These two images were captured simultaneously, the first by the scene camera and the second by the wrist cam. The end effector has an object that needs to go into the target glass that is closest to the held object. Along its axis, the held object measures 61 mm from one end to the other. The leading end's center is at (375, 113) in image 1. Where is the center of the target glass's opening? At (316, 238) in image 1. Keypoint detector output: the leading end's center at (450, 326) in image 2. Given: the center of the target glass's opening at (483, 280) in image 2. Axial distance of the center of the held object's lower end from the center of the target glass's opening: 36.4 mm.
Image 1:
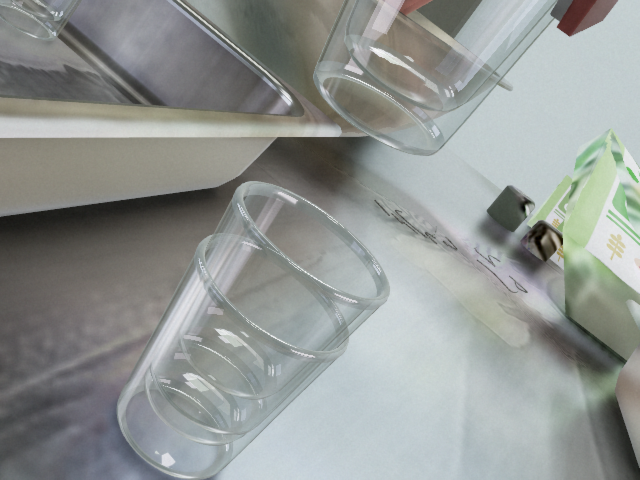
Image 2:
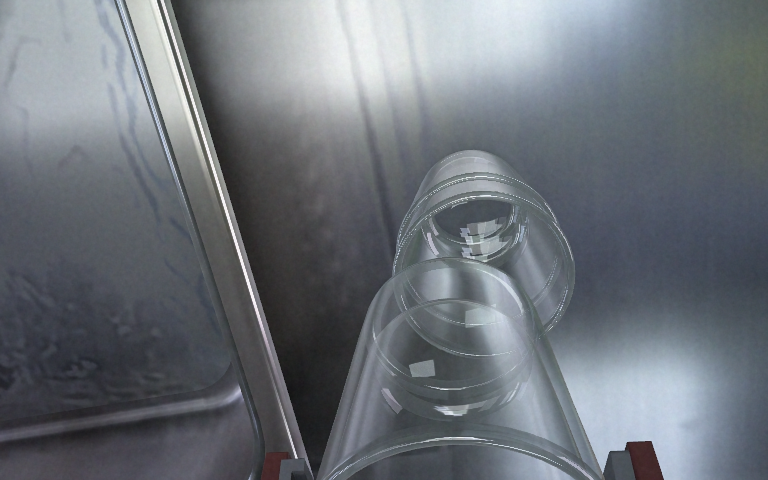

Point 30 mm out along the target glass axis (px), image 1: (380, 152)
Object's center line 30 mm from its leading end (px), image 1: (436, 15)
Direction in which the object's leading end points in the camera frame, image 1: [-0.47, 0.74, 0.48]
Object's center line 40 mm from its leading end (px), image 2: (455, 457)
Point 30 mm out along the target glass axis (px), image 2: (490, 328)
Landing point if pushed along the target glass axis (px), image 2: (448, 267)
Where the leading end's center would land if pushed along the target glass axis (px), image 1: (300, 215)
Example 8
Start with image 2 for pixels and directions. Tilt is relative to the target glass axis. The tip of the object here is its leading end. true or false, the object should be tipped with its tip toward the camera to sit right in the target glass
false
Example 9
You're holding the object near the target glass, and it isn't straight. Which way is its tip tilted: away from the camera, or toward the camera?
toward
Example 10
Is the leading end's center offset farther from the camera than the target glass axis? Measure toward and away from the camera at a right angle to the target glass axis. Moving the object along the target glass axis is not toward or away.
No
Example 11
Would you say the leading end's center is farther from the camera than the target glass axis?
No
